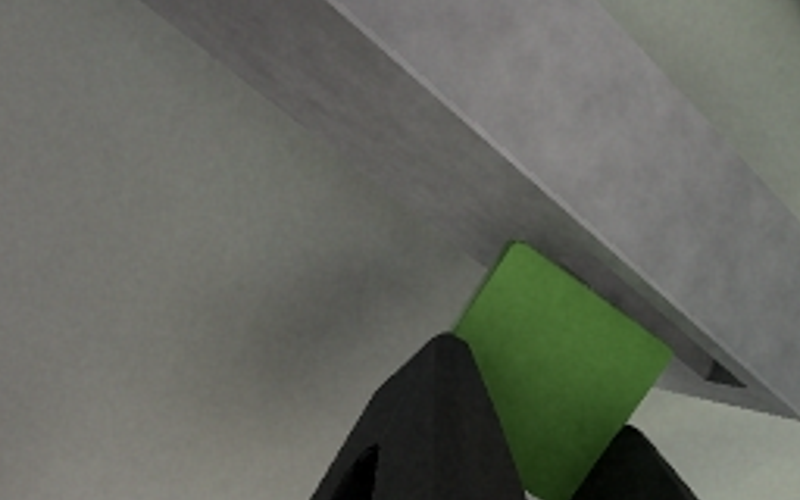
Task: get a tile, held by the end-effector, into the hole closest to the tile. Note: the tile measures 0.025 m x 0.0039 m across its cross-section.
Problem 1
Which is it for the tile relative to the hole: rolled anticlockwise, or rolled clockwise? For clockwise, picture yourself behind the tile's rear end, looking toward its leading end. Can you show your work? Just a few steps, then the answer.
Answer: Across its leading end, its midline runs from (513,235) to (671,348)
Matched to the hole, that would run from (516,236) to (665,345)
So it's rolled about 7° anticlockwise
Final answer: anticlockwise

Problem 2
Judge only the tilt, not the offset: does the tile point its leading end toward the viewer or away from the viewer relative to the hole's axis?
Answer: toward

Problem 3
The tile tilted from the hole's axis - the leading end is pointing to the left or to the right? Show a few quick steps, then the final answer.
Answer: Leading end at (595,294)
10 mm back along its center line: (549,362)
If it were straight, that would be at (553,364)
The difference has a component of 5.7 px to the left
At about 8.31 px/mm, that's 5.7 / 8.31 = 0.7 mm
Its rear end leans asin(0.7 / 10) = 4° that way, so its leading end points to the right
Final answer: right

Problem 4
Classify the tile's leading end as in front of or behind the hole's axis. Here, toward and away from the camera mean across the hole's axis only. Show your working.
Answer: Leading end at (595,294), hole at (655,325)
Gap along the axis ≈ 1.9 mm
Pushed straight in, it lands at (603,281)
Its miss has a component of 12.2 px toward the viewer
Scale that way ≈ 2.54 px/mm
Offset = 12.2 / 2.54 = 4.8 mm
Final answer: in front

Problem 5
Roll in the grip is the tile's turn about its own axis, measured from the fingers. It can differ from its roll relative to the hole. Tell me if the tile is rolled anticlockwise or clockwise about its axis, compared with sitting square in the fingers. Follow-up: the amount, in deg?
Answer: anticlockwise, 9 degrees
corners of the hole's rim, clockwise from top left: (556,257), (593,254), (750,389), (705,381)
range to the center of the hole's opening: 8.5 cm
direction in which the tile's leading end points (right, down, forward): [0.56, -0.82, -0.08]
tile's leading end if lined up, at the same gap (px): (648,337)
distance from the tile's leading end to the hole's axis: 9.6 mm
